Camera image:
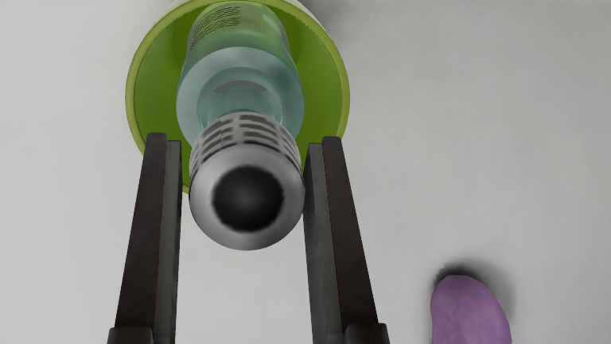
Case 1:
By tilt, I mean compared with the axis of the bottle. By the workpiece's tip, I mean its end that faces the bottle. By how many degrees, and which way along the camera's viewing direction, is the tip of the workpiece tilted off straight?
4° away from the camera
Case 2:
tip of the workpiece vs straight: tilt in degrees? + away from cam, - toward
+4°
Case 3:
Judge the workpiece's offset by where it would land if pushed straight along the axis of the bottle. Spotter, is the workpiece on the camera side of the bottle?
Yes
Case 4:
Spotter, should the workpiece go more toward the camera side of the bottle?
No
